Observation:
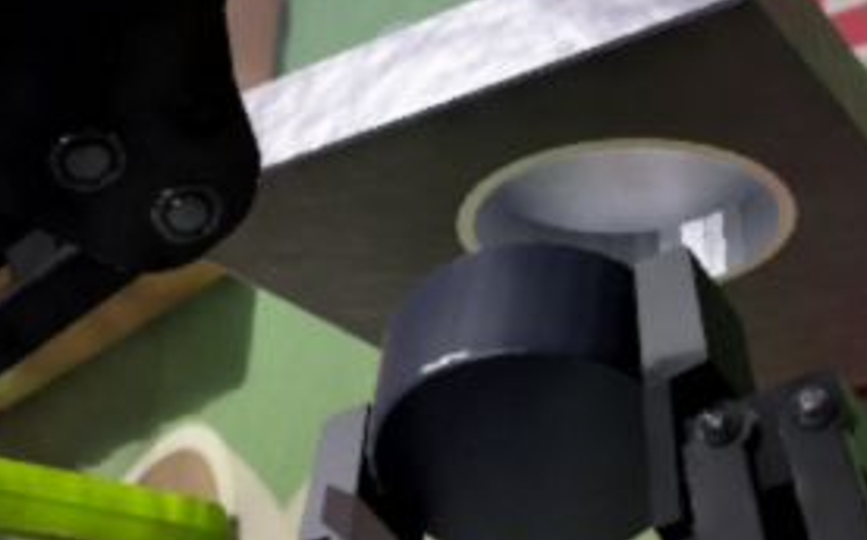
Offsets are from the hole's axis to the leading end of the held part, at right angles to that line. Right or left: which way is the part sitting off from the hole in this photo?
left
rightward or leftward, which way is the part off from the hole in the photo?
leftward
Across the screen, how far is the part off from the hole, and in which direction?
13 mm to the left
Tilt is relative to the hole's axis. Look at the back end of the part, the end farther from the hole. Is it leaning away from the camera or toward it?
Toward it
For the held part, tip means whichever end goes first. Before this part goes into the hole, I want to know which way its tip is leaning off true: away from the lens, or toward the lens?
Away from the lens
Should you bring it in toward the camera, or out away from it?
Out away from it
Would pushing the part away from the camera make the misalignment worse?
No
